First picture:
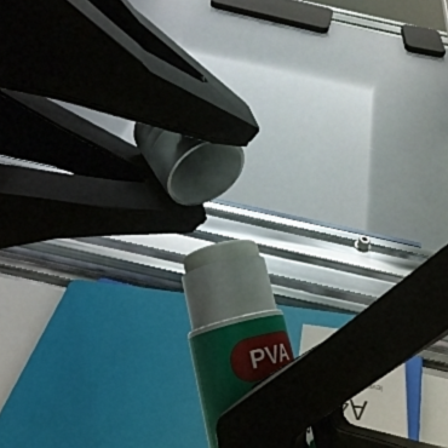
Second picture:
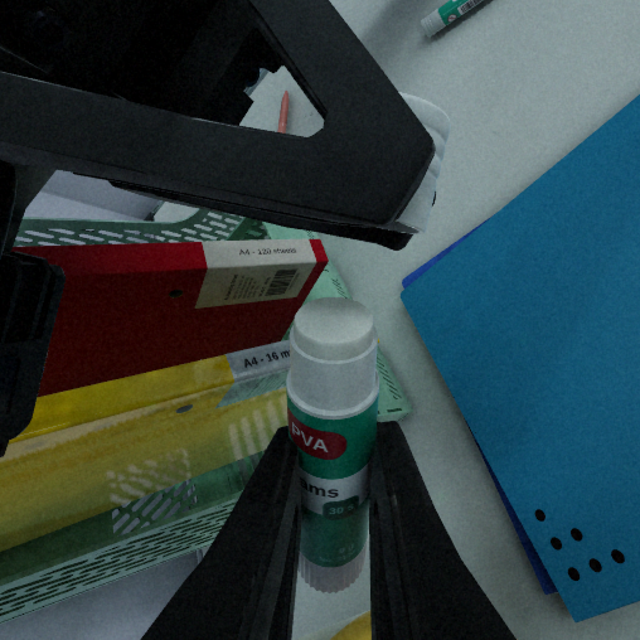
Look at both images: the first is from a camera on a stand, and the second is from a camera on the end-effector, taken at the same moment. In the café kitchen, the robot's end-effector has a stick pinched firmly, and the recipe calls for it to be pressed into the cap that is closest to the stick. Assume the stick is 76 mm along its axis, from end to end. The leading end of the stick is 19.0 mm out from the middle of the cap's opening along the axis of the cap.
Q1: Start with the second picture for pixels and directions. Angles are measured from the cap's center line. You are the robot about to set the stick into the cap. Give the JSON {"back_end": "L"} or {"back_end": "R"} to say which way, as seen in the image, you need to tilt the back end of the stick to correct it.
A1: {"back_end": "L"}
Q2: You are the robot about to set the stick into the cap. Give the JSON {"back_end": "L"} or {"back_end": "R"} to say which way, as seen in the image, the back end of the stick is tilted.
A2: {"back_end": "R"}
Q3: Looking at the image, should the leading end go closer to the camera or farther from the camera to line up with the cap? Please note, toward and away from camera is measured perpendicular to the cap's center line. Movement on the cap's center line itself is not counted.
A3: Closer
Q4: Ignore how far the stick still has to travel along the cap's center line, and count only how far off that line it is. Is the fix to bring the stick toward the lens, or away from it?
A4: Toward the lens, 7 mm.
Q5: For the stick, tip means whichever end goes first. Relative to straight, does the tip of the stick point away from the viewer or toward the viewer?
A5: toward
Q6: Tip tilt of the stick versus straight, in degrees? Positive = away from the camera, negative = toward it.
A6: -28°
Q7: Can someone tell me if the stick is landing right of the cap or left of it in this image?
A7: It's landing left of it.
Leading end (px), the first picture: (219, 249)
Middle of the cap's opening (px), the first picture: (207, 172)
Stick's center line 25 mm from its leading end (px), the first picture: (246, 372)
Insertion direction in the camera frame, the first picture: [-0.54, -0.61, 0.59]
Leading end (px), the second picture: (334, 316)
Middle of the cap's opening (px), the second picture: (370, 220)
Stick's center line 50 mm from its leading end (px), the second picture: (331, 488)
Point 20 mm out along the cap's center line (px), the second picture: (342, 331)
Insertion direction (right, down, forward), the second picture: [0.24, -0.97, 0.05]
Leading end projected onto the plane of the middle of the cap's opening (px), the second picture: (357, 221)
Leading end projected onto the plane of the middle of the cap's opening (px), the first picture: (180, 191)
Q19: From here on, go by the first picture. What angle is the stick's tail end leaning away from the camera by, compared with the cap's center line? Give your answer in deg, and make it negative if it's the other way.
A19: 21
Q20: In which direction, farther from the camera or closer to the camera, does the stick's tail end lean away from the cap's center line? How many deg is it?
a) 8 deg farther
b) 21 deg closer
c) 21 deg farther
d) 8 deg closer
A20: c
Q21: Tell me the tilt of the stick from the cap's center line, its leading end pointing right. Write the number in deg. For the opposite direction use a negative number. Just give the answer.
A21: 21
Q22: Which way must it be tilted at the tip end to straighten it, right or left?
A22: left
